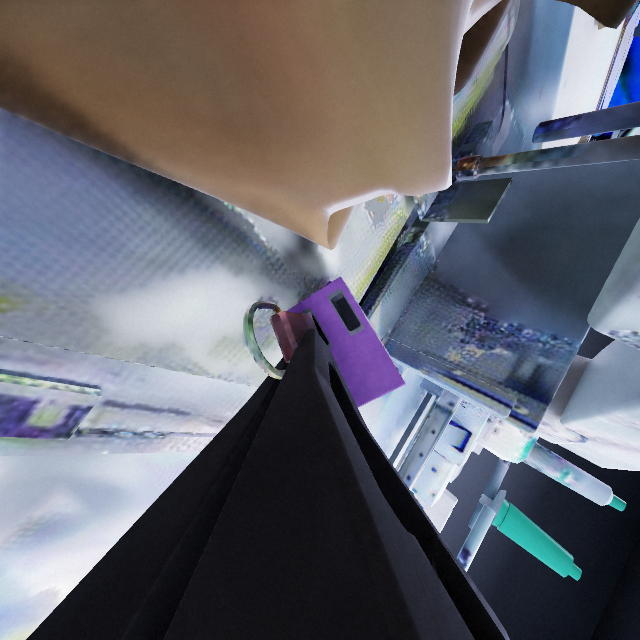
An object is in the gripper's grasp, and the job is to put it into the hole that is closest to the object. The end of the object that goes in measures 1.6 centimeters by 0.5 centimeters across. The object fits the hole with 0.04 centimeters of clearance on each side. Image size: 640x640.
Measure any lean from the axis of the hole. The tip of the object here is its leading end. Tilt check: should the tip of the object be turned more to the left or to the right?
left
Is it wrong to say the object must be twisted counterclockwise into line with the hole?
No
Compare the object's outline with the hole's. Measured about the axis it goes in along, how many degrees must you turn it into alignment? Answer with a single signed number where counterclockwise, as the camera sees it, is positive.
+8 degrees
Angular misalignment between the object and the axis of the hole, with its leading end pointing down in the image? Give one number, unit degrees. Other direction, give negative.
1
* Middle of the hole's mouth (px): (314, 330)
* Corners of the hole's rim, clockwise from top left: (300, 317), (310, 311), (329, 343), (318, 350)
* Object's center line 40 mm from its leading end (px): (263, 340)
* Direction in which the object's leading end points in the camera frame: [0.29, 0.00, 0.96]
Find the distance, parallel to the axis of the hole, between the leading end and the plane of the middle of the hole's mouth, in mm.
Hard to tell from nearly end-on: roughly 0 to 5 mm. A look from the side would help.
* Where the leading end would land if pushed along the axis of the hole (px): (314, 331)
